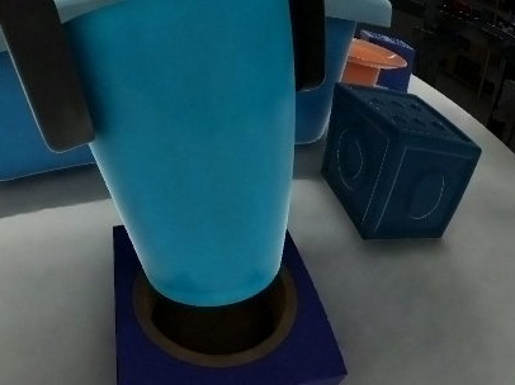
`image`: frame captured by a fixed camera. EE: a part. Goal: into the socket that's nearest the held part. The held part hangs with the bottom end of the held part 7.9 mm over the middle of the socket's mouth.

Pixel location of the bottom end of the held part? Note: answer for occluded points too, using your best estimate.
(212, 261)
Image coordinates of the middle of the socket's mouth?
(215, 289)
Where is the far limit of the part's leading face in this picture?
(216, 225)
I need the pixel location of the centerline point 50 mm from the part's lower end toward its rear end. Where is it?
(167, 25)
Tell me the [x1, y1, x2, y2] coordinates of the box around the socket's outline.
[144, 239, 285, 354]
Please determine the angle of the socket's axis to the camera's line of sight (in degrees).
38°
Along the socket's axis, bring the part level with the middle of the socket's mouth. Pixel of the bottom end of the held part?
(211, 283)
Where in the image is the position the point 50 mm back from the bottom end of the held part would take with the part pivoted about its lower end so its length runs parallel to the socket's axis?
(208, 24)
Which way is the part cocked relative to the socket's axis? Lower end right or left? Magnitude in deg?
right, 8°
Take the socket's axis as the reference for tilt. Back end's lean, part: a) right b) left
b
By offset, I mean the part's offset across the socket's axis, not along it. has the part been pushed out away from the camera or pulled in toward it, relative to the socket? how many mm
pushed out away from the camera, 2.0 mm
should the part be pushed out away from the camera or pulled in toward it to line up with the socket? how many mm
pulled in toward the camera, 2.0 mm
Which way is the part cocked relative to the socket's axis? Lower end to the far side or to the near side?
near side
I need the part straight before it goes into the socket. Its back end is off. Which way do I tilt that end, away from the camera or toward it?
Toward the camera.
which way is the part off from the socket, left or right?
left
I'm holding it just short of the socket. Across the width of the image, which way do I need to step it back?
To the right.
